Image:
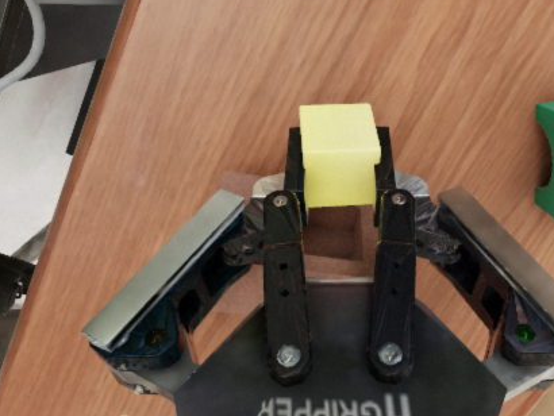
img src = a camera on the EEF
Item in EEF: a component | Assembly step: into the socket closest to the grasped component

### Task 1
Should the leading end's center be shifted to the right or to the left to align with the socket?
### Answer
right
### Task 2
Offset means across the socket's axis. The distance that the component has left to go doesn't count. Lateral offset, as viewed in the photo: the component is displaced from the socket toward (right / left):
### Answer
Left
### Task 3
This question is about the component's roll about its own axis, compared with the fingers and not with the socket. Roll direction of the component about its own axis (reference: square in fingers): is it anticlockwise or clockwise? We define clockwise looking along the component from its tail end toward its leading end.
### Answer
anticlockwise
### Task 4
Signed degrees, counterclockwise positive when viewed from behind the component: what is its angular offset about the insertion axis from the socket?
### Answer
+4.7
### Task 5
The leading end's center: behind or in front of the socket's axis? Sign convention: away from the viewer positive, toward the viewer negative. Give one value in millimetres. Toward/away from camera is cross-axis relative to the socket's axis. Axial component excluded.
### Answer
7
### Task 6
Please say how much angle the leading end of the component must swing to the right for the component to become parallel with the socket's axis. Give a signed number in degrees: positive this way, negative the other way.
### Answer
-10.8
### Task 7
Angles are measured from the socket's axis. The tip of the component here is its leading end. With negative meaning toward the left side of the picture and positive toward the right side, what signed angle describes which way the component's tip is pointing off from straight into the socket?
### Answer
+10.8°
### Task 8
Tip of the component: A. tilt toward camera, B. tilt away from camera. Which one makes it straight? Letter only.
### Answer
A
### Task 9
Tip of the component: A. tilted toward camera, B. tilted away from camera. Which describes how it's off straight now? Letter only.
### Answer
B
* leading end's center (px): (338, 181)
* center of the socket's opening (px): (327, 228)
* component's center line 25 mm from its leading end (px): (339, 134)
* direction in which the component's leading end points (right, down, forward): [-0.03, 0.69, 0.72]
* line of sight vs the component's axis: 46.5°
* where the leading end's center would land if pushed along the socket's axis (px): (327, 217)
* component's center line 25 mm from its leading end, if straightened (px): (352, 134)
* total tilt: 11.5°
